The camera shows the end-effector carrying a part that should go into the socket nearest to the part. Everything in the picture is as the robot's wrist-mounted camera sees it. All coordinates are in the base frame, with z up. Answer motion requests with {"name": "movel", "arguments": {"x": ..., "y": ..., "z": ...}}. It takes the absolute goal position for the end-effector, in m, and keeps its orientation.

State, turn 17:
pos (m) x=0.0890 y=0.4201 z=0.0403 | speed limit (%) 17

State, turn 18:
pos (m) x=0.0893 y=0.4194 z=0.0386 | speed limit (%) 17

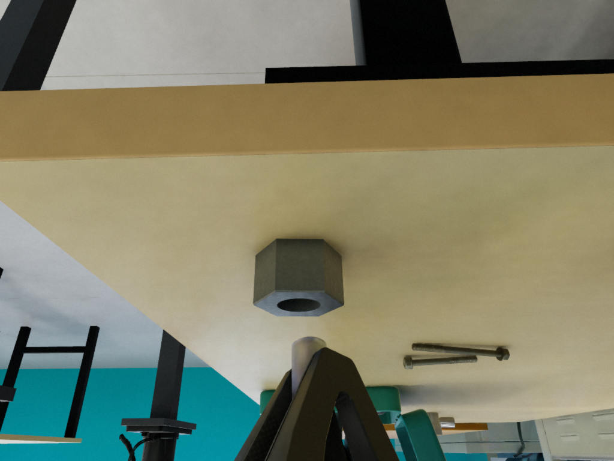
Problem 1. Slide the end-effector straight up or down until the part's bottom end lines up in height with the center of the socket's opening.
{"name": "movel", "arguments": {"x": 0.0893, "y": 0.4194, "z": 0.0261}}
